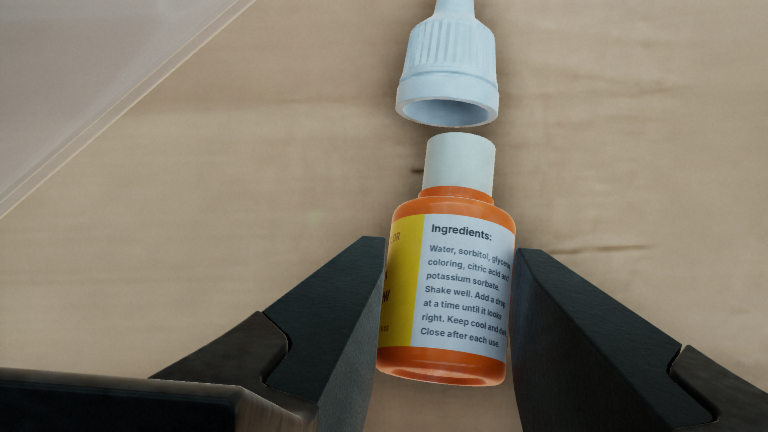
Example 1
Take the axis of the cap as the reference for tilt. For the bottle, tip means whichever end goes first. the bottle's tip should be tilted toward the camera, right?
yes
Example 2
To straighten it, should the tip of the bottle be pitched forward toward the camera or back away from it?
The tip should be pitched forward toward the camera.
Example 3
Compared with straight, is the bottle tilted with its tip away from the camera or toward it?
It's tilted with its tip away from the camera.
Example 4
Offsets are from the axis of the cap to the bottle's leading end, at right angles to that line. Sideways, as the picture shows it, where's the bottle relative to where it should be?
Too far right
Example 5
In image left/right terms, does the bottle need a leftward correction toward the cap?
Yes
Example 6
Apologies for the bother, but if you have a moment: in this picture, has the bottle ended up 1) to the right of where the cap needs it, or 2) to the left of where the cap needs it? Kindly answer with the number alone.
1
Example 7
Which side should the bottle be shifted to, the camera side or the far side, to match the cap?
The far side, 5.8 mm.
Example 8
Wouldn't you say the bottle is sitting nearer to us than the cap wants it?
Yes
